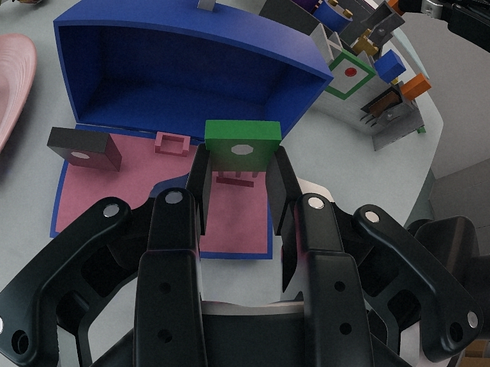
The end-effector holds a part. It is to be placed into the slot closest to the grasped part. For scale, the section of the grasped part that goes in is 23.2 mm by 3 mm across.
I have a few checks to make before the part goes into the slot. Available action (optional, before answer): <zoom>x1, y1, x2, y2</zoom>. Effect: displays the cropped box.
<zoom>170, 70, 320, 220</zoom>
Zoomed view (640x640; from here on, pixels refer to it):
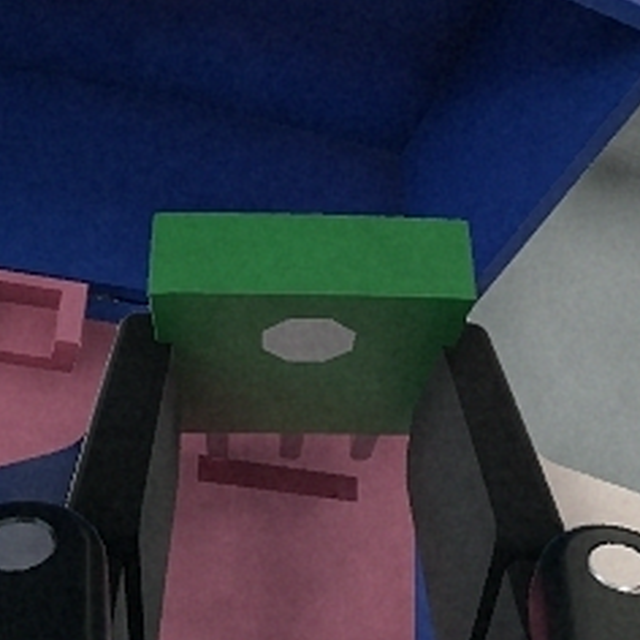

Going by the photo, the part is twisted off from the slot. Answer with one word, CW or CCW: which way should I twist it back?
CW

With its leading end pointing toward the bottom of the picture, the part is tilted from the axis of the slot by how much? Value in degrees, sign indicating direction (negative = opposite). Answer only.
1

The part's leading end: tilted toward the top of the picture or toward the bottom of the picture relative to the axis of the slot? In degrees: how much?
1° down
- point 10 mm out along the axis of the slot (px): (303, 457)
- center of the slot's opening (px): (280, 478)
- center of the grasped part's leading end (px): (288, 457)

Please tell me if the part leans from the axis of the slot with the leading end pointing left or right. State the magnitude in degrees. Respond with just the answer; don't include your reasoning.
17° right

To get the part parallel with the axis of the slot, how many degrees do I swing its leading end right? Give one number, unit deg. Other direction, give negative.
-17
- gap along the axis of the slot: 3.5 mm
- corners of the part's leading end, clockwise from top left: (214, 451), (363, 451), (363, 464), (213, 463)

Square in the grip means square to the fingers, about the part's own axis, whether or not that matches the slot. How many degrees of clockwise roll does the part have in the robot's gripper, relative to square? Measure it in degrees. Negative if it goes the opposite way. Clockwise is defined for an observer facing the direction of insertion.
-2
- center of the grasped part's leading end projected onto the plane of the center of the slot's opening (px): (281, 464)
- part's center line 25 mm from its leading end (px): (297, 384)
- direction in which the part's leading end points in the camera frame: [-0.07, 0.32, 0.94]

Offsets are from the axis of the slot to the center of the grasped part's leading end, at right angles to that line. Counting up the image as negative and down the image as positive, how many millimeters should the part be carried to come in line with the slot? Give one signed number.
+2.2 mm

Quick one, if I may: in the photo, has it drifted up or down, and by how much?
Up, 2.2 mm
